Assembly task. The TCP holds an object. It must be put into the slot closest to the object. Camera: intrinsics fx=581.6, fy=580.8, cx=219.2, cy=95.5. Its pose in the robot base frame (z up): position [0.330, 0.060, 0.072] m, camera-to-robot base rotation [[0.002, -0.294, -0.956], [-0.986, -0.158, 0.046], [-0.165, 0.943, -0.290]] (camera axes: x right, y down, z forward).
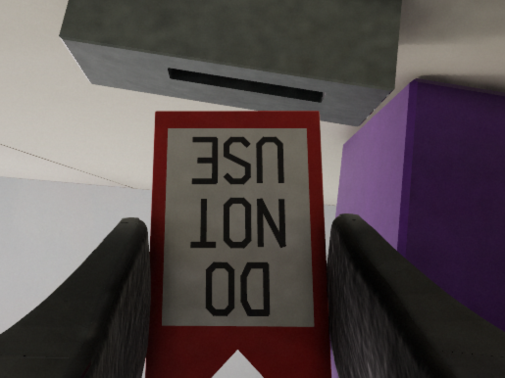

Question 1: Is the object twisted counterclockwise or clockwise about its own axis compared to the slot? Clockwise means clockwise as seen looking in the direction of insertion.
counterclockwise
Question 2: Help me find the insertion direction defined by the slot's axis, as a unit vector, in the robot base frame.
[0.00, 0.00, -1.00]
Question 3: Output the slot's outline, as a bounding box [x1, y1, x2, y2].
[167, 67, 327, 102]
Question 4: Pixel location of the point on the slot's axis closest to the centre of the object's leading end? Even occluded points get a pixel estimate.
(238, 129)
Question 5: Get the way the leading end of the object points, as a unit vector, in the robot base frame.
[0.01, 0.16, -0.99]
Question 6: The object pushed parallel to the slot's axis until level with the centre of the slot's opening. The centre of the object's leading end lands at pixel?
(244, 65)
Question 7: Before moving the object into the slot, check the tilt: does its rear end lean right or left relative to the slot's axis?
right
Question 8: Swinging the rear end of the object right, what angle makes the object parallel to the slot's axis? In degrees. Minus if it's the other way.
-9
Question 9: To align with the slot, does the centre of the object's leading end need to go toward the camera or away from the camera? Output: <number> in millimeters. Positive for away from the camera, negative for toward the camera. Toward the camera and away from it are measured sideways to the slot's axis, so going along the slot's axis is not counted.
+14.4
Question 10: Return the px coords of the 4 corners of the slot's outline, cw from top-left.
(167, 67), (327, 92), (321, 102), (169, 78)
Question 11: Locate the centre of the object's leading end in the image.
(236, 113)
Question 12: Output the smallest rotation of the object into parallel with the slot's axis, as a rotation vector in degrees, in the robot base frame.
[-9, 1, 0]
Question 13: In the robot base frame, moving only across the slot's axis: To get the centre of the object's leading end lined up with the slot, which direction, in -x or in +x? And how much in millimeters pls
-x, 14.4 mm
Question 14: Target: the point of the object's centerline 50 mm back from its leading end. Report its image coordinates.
(237, 357)
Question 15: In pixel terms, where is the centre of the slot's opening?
(245, 85)
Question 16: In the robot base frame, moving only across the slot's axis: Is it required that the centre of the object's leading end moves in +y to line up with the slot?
no
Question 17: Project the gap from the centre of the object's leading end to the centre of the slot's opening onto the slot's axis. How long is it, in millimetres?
11.5 mm
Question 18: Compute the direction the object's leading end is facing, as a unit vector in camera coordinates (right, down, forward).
[0.01, -0.96, 0.28]
